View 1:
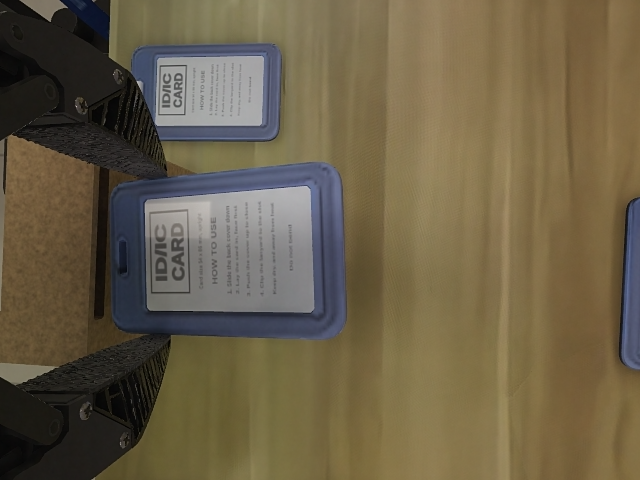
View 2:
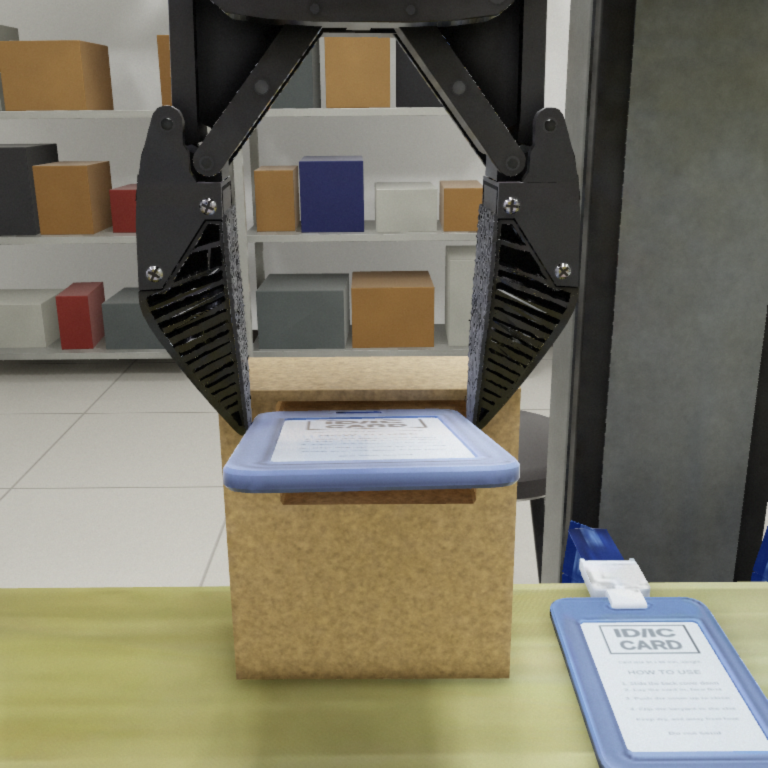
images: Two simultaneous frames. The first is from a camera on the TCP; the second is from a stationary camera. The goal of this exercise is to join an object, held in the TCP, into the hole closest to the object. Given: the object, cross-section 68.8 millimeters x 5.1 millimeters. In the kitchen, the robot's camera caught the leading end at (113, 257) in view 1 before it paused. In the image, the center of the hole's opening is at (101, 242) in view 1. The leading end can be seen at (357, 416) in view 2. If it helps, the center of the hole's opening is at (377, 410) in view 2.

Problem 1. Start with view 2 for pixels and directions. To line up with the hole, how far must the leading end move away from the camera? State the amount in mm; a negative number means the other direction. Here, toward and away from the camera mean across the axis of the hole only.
-1
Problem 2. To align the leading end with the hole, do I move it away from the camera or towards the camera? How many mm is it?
towards, 1 mm
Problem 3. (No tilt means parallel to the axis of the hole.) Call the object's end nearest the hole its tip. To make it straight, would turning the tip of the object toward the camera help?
Yes
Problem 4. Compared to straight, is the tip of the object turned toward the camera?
No
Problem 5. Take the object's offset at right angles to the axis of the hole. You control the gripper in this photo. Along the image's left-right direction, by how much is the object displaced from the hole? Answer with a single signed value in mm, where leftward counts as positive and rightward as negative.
+7 mm
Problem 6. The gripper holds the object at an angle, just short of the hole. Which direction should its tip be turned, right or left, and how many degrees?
Right, 3 degrees
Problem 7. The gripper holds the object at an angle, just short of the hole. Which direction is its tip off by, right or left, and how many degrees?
Left, 3 degrees
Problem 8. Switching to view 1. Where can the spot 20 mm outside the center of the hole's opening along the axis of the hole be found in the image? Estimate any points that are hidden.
(142, 244)
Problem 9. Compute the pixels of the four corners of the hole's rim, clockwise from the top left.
(99, 164), (109, 167), (103, 318), (93, 320)
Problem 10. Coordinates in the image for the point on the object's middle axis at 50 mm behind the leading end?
(206, 254)
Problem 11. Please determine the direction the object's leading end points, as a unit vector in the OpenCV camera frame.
[-0.95, 0.04, 0.31]
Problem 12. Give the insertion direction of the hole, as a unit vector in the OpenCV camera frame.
[-0.99, -0.03, 0.11]
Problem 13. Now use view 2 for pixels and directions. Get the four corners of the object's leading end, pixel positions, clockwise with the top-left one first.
(269, 411), (444, 408), (444, 422), (269, 425)
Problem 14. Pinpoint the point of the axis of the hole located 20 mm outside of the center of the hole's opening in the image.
(376, 430)
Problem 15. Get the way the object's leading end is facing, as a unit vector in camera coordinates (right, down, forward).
[-0.06, -0.09, 0.99]
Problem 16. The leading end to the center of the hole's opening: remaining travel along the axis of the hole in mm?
6 mm
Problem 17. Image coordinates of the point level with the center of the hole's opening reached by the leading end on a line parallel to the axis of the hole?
(358, 411)
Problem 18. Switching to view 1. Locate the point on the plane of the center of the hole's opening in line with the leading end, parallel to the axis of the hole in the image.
(101, 257)
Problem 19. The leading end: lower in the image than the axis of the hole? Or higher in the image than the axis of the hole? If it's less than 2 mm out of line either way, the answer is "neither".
lower
